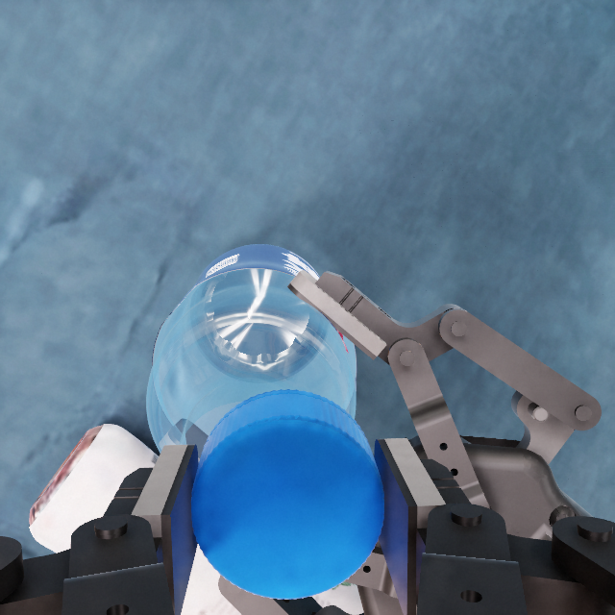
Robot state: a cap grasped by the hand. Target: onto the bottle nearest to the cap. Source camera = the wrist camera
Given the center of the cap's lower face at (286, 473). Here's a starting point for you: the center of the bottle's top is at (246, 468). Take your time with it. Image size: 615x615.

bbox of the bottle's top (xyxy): [175, 402, 316, 532]
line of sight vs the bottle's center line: 25°
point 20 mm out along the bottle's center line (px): (243, 510)
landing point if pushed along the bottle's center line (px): (286, 465)

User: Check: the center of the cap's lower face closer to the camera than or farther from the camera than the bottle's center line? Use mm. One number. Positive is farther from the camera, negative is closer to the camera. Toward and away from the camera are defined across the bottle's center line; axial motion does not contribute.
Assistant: -1

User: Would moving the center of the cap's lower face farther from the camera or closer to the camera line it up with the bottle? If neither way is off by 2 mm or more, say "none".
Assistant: none

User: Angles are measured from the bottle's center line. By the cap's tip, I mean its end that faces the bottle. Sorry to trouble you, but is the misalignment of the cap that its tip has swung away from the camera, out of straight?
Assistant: Yes

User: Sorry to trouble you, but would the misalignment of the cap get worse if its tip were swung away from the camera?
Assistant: Yes

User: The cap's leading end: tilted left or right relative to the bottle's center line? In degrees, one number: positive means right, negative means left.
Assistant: 1
